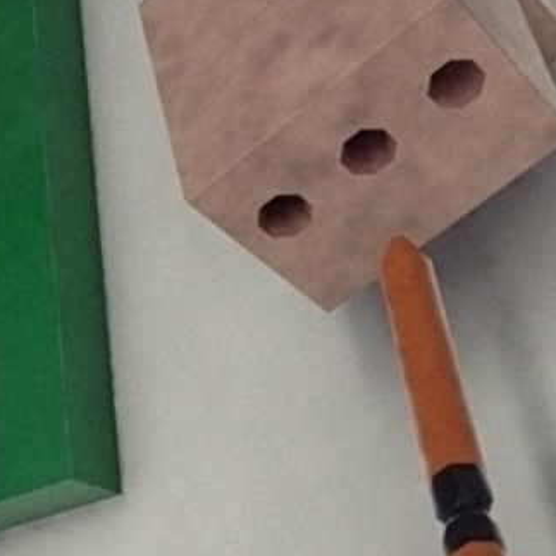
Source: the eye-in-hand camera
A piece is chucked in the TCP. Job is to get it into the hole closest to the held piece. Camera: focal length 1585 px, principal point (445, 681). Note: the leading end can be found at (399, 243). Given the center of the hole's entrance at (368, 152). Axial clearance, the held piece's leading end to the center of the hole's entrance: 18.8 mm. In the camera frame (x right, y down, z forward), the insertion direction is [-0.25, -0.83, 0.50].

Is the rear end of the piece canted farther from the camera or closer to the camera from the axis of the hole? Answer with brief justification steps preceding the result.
If it were straight, the piece would be seen about 45° from end-on
It's seen about 35° from end-on
Its rear end leans 45 - 35 = 10° closer to the camera, so its leading end points farther from the camera
=> closer
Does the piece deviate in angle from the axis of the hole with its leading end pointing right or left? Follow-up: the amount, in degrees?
3° right
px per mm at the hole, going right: 7.1
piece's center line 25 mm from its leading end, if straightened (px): (444, 379)
